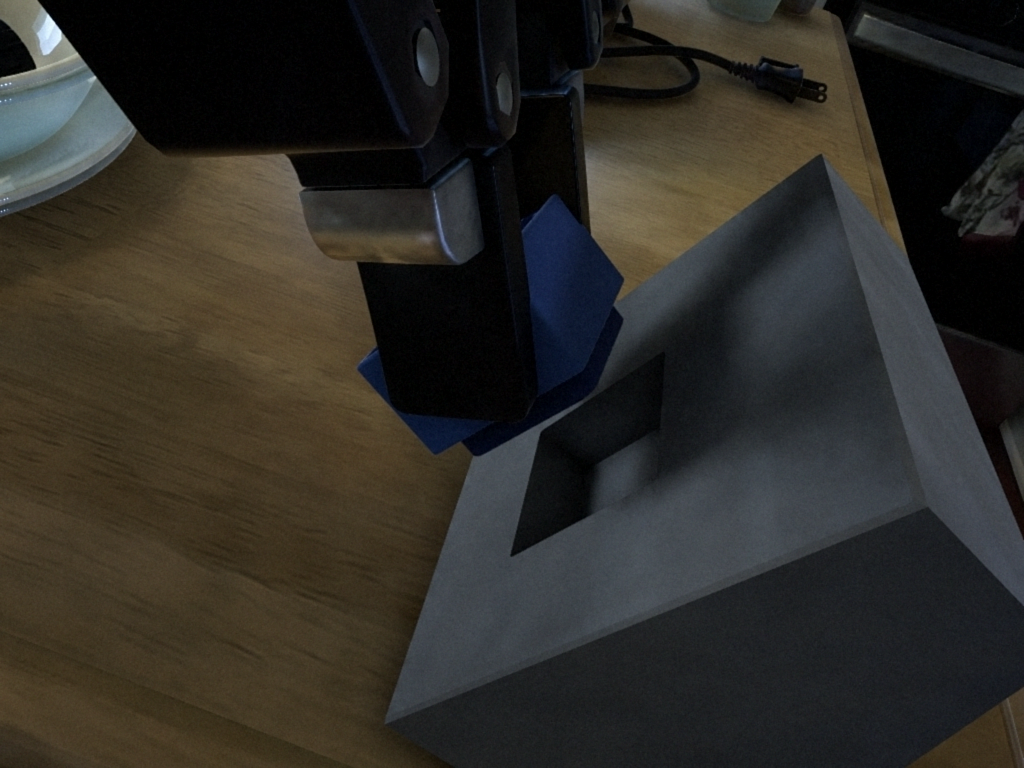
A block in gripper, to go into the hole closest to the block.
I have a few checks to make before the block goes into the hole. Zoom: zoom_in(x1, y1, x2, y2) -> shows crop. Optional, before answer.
zoom_in(410, 210, 800, 600)
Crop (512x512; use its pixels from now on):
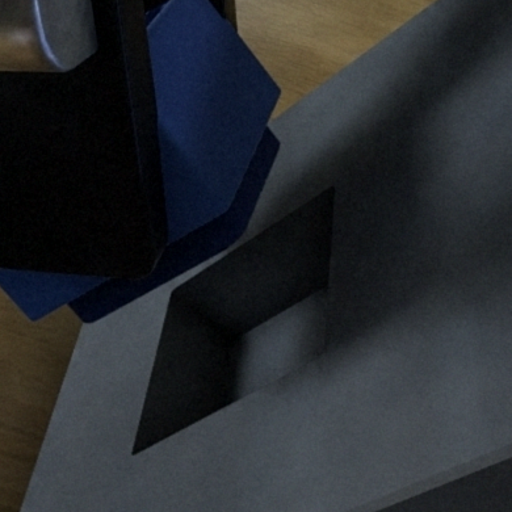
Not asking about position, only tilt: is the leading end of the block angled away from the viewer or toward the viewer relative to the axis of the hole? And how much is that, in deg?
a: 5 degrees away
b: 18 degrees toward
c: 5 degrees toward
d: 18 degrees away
c
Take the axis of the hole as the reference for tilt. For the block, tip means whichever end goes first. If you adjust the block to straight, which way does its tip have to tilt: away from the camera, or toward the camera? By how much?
Away from the camera, 5 degrees
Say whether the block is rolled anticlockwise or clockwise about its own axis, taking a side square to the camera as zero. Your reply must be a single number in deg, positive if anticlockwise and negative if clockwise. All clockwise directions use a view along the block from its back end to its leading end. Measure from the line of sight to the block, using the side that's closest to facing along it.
-32
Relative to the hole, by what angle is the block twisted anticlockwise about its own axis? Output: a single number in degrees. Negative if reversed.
0
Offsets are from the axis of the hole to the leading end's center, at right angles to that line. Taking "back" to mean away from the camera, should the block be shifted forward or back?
back
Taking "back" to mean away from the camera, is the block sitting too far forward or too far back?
too far forward
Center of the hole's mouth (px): [235, 317]
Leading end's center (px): [184, 232]
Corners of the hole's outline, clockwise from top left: [171, 290], [335, 183], [323, 354], [130, 457]
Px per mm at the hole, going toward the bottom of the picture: 7.4
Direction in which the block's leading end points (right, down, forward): [0.63, 0.74, 0.23]
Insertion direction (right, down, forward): [0.72, 0.62, 0.32]
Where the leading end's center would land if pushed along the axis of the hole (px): [262, 299]
